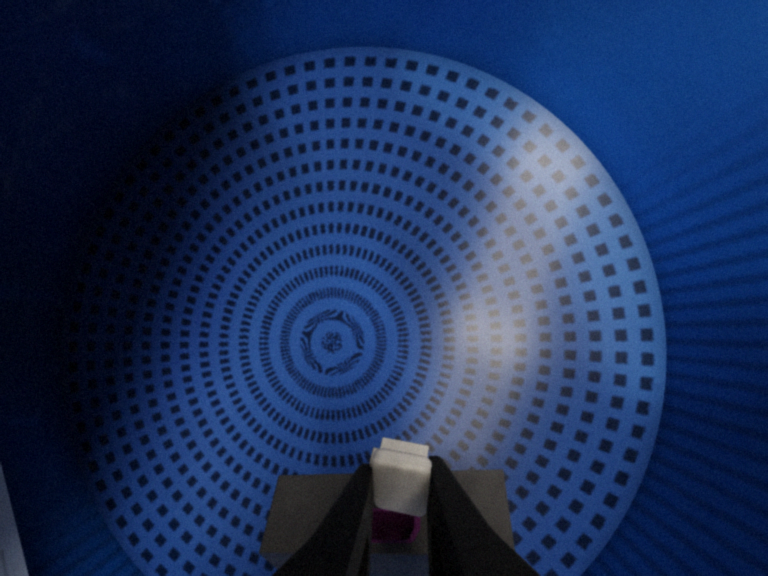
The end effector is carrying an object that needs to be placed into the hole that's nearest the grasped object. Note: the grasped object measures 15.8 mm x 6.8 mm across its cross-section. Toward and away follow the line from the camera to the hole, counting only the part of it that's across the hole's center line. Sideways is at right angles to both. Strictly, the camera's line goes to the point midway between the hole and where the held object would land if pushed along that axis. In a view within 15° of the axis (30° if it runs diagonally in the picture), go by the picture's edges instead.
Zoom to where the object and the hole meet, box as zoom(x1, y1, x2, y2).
zoom(320, 356, 540, 576)
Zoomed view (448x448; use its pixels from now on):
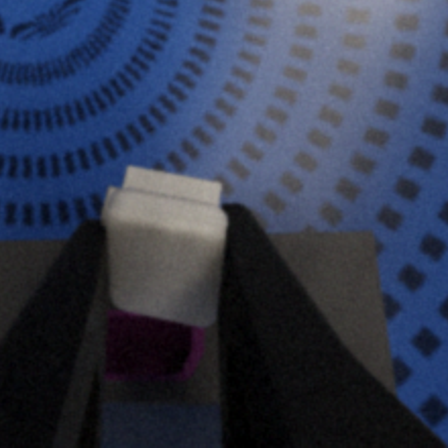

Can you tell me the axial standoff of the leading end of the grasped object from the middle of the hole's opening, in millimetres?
23.3 mm

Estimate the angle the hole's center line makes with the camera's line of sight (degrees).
23°

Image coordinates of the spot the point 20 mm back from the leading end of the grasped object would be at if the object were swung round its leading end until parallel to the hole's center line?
[134, 221]

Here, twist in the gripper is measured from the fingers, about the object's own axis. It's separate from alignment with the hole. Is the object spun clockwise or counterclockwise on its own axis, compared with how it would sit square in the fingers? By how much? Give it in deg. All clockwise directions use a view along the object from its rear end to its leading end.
clockwise, 10°

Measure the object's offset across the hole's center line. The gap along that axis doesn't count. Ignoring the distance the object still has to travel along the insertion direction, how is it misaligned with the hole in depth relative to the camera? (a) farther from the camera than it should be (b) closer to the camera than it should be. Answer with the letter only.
b

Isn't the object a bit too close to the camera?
Yes

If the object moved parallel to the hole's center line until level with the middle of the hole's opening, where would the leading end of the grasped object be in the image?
[193, 362]

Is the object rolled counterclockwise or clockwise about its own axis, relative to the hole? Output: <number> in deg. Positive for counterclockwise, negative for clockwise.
-8

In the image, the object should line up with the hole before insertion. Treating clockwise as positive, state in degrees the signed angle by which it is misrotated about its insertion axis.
+8°

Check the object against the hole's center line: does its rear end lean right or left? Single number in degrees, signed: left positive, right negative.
-11

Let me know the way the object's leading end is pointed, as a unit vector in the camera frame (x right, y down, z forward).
[0.01, 0.78, 0.63]

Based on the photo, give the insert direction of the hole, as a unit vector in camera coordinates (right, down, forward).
[0.20, 0.74, 0.64]

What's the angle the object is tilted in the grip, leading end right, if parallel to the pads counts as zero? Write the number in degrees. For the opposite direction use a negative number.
0

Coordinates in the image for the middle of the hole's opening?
[135, 344]

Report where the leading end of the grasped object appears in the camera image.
[165, 295]

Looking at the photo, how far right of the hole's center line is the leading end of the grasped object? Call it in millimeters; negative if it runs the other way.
6.5

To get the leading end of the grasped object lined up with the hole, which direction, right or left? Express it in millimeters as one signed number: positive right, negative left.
-6.5
